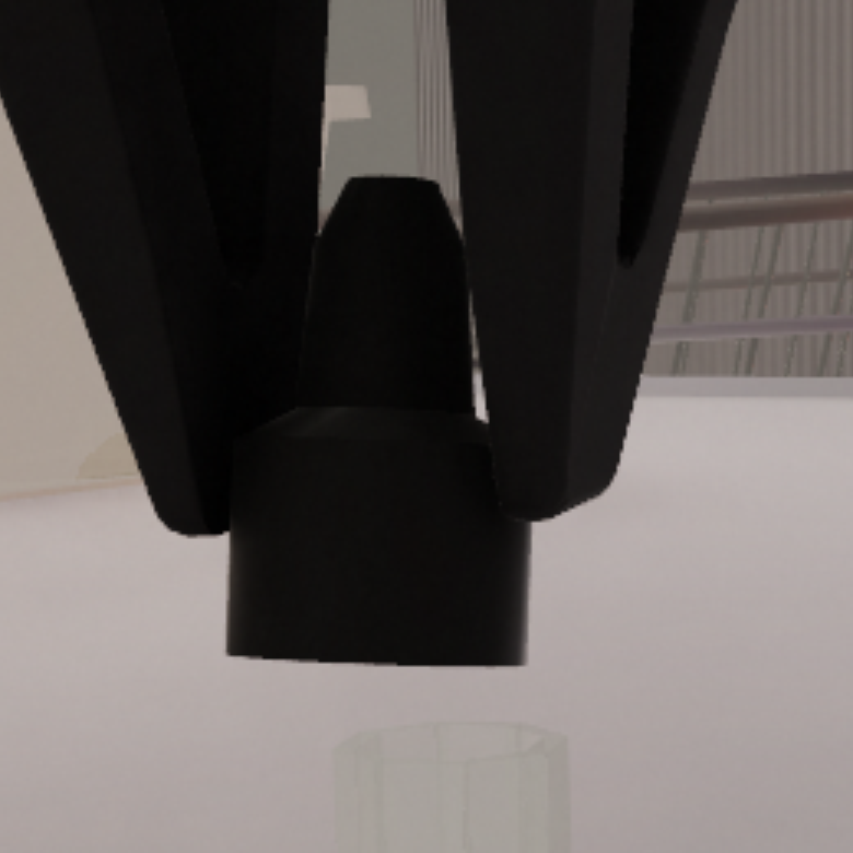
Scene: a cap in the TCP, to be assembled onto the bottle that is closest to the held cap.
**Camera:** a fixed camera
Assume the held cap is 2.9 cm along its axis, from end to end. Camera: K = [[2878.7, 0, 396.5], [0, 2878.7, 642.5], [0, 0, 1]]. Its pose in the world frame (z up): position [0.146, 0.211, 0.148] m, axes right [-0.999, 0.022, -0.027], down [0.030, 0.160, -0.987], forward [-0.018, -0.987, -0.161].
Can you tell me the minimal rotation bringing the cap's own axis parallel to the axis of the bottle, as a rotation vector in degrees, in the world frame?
[-8, 3, 0]

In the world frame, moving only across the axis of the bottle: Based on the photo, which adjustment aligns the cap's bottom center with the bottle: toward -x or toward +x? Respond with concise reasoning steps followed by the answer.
Move to the right ≈ 4.3 mm, along [-1.00, 0.02, 0.00]
Move further from the camera ≈ -3.8 mm, along [-0.02, -1.00, 0.00]
x: 4.3 × -1.0 + -3.8 × -0.02 = -4.2 mm
So: -x

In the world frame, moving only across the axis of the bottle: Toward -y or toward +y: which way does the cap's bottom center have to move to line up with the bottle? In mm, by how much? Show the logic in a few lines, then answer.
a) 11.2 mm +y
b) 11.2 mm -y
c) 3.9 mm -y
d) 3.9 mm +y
Move to the right ≈ 4.3 mm, along [-1.00, 0.02, 0.00]
Move further from the camera ≈ -3.8 mm, along [-0.02, -1.00, 0.00]
y: 4.3 × 0.02 + -3.8 × -1.0 = 3.9 mm
So: d

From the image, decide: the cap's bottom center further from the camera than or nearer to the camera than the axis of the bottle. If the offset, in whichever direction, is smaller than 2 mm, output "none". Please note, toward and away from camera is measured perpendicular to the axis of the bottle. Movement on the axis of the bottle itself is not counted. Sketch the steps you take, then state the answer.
Bottom at (375, 661), bottle at (449, 740)
Gap along the axis ≈ 4.3 mm
Pushed straight on, it lands at (377, 730)
Its miss has a component of 12.1 px further from the camera
Scale that way ≈ 3.19 px/mm
Offset = 12.1 / 3.19 = 3.8 mm
So: Further

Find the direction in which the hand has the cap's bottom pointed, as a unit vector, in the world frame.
[0.05, 0.14, -0.99]

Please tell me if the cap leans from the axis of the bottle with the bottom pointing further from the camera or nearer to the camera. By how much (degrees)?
Nearer, 8°

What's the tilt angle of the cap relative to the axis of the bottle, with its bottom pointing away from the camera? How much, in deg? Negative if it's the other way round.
-8

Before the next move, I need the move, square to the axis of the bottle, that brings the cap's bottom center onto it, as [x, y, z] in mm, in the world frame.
[-4.2, 3.9, 0.0]
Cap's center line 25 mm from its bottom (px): (385, 250)
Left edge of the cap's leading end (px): (224, 658)
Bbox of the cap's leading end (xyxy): [226, 656, 525, 667]
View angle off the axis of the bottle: 79°
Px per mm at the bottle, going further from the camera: 3.3
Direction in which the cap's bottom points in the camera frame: [-0.02, 1.00, 0.02]
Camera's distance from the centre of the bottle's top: 17.2 cm
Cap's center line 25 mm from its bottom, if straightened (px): (364, 247)
